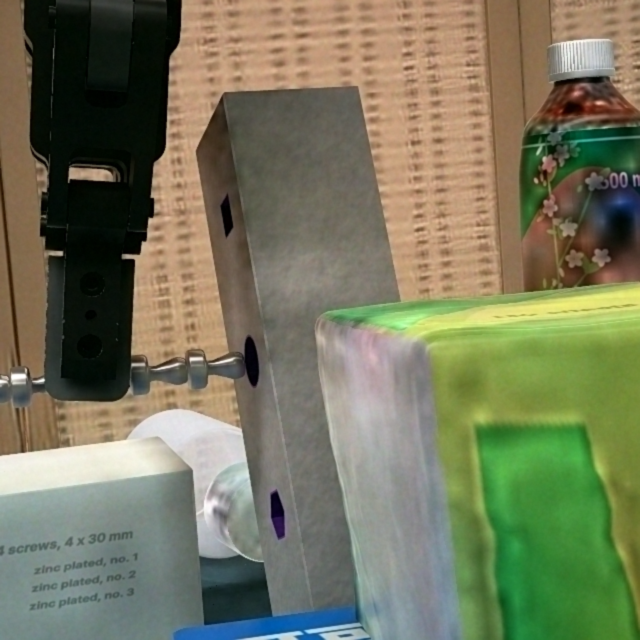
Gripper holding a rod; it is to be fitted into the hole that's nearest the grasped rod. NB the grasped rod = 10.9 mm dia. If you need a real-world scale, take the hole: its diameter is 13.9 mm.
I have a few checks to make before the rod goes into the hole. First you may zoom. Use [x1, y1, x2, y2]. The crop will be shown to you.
[130, 290, 310, 470]
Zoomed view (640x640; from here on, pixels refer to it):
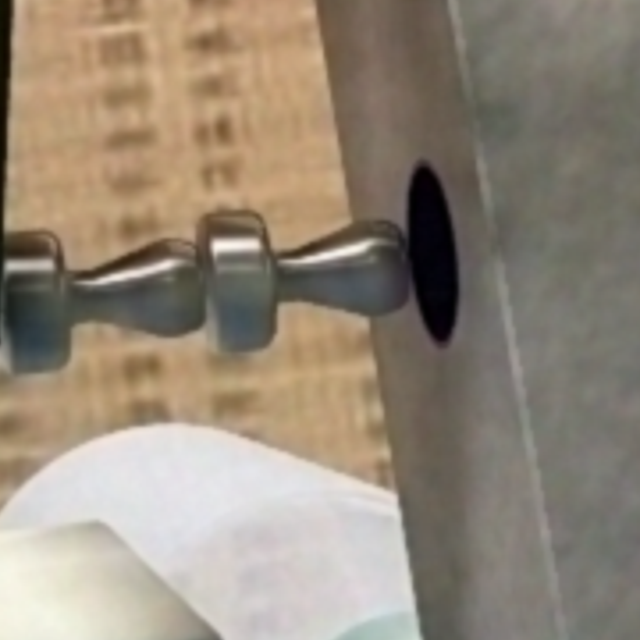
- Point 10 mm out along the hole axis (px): (307, 268)
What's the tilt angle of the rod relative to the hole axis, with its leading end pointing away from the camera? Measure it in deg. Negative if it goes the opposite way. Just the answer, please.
-6.3
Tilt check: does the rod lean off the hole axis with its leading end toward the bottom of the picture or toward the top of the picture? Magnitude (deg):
0.8 deg down
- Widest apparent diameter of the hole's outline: 177 px
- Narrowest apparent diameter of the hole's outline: 46 px
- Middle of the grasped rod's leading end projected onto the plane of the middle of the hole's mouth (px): (434, 261)
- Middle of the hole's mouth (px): (432, 253)
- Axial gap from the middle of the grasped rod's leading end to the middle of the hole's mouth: 0.23 cm
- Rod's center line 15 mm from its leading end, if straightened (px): (217, 286)
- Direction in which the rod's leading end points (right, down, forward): [0.97, -0.09, 0.20]
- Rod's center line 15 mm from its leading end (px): (213, 283)
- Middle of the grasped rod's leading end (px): (405, 264)
